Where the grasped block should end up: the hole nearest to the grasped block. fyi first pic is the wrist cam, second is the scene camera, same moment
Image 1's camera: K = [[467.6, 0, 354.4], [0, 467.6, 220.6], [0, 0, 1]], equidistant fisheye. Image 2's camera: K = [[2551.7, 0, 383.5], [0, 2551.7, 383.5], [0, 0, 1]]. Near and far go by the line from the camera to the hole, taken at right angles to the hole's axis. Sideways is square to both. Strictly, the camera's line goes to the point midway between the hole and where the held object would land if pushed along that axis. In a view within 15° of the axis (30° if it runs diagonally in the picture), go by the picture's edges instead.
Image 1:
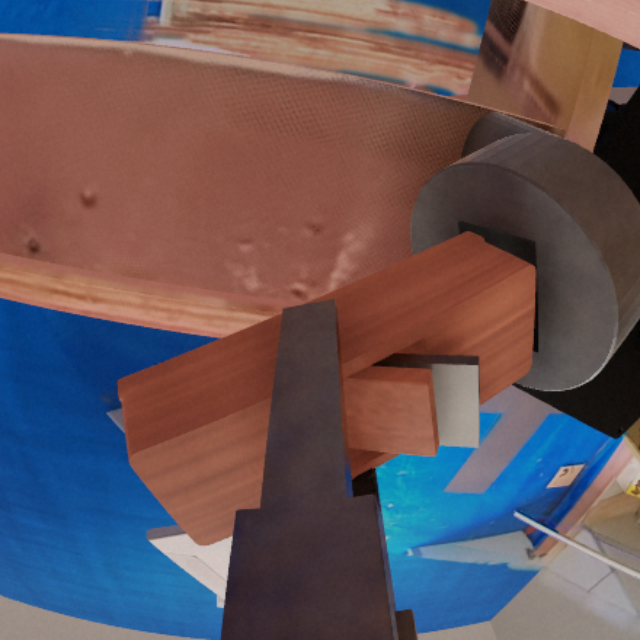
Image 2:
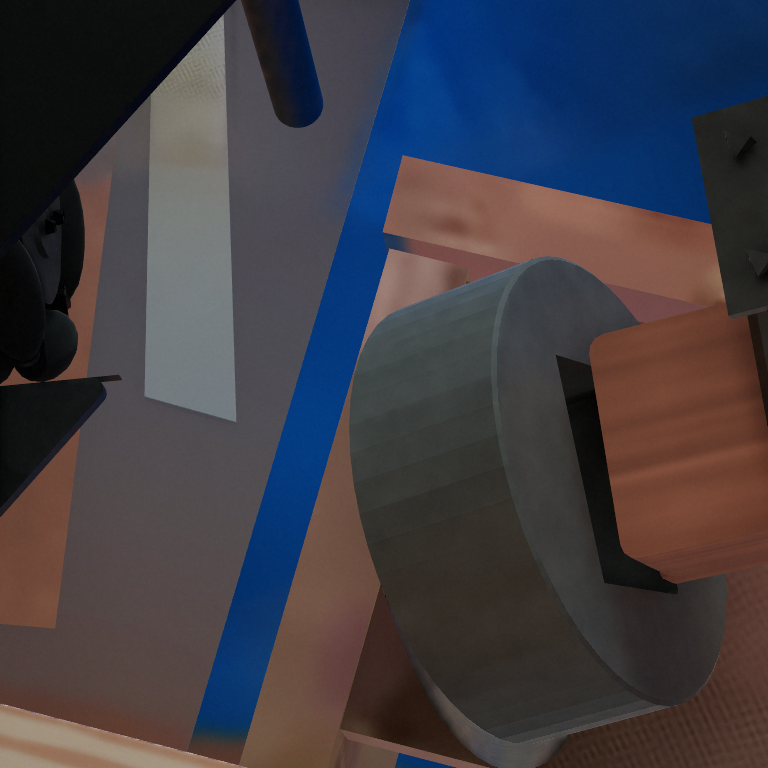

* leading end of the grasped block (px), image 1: (501, 301)
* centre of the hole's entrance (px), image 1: (499, 287)
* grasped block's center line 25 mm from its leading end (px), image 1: (436, 337)
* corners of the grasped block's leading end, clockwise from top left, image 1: (468, 228), (536, 261), (531, 370), (474, 330)
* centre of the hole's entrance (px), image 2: (618, 476)
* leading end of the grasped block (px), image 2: (630, 463)
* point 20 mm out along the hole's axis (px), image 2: (718, 444)
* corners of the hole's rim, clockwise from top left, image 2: (555, 354), (631, 378), (679, 595), (604, 582)
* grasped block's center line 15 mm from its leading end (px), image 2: (711, 444)
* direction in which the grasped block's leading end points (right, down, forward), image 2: [-0.91, 0.23, 0.35]
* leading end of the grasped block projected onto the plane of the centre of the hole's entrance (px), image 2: (606, 471)
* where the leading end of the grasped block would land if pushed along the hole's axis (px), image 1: (510, 293)

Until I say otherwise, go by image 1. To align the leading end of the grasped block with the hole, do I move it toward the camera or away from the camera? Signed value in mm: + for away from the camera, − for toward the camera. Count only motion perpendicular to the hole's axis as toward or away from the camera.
+2.7

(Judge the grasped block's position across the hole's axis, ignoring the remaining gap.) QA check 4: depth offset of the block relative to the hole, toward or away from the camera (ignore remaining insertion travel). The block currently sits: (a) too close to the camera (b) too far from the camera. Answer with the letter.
a

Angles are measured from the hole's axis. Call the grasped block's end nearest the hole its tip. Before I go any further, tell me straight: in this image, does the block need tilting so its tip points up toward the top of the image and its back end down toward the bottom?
Yes

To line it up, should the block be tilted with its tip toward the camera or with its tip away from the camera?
Tilt it 4.2° with its tip away from the camera.

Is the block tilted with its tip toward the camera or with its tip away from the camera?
It's tilted 4.2° with its tip toward the camera.

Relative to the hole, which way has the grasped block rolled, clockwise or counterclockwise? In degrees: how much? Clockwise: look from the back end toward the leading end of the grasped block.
clockwise, 2.1 degrees

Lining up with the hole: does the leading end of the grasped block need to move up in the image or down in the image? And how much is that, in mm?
up, 3.6 mm

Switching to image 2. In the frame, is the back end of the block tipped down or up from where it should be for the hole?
down

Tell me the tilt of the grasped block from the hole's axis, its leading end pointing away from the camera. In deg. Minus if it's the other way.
-8.0

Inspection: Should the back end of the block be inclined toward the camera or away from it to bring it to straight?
The back end should be inclined 8.0° toward the camera.
